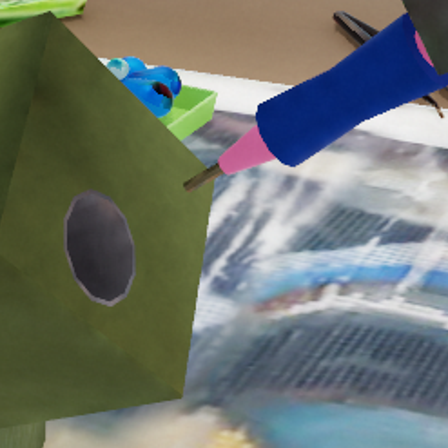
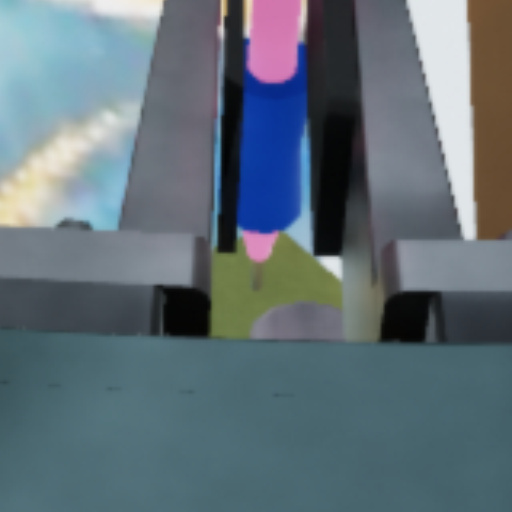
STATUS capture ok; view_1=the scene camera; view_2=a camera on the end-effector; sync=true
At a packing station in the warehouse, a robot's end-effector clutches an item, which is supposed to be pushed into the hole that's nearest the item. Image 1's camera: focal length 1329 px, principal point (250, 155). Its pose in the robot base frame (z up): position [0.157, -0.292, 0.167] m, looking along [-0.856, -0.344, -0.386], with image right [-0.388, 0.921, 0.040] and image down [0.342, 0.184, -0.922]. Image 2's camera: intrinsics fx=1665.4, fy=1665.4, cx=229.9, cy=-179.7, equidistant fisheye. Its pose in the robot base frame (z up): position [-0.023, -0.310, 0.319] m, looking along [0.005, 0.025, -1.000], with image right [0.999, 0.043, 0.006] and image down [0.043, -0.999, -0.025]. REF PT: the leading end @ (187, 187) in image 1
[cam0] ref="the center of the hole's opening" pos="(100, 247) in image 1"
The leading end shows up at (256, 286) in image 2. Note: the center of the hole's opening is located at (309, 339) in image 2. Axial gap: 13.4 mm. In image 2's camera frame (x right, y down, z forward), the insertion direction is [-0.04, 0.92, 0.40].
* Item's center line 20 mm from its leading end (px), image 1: (285, 131)
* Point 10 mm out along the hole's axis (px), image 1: (153, 234)
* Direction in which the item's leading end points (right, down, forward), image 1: [-0.75, 0.43, 0.50]
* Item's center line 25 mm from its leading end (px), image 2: (264, 174)
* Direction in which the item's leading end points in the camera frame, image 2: [-0.03, 0.80, 0.60]
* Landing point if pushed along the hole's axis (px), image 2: (251, 353)
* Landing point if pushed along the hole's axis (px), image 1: (118, 204)
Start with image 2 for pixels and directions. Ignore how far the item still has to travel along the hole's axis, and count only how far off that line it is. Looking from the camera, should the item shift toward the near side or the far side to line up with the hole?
Far side
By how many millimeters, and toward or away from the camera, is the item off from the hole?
4 mm toward the camera.
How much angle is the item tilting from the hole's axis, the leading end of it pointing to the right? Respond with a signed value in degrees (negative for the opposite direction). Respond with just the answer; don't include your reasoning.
-1
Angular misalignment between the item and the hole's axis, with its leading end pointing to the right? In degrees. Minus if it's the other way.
-1
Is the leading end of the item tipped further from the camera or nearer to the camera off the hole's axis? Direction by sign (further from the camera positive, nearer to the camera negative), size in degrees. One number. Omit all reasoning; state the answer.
+13
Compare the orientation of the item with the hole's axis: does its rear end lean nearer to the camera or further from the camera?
Nearer
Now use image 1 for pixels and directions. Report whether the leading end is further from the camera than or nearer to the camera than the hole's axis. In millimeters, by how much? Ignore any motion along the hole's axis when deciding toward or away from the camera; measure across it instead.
8 mm further
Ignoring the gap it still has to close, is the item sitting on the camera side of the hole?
No
